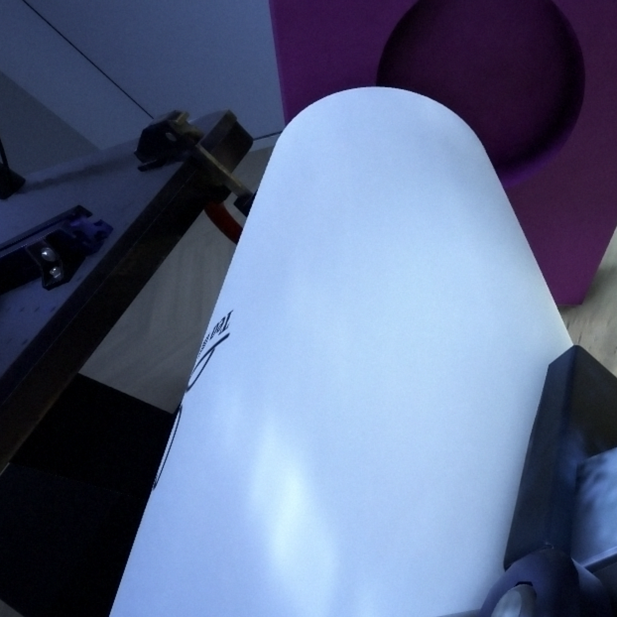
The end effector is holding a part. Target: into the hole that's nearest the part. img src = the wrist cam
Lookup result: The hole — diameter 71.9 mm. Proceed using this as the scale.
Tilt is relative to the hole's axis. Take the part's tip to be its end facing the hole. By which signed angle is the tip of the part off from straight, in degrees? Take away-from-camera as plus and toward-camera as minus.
-3°

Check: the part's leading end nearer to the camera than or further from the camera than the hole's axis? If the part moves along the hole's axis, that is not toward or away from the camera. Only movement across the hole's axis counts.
Further

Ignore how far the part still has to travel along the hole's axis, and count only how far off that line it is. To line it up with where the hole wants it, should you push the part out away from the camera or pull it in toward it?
Pull in

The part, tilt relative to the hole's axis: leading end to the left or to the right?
Right
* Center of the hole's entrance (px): [483, 102]
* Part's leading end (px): [388, 188]
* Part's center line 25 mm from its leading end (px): [390, 240]
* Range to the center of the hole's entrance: 17.8 cm
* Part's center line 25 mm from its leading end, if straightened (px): [391, 236]
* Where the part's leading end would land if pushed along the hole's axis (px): [385, 152]
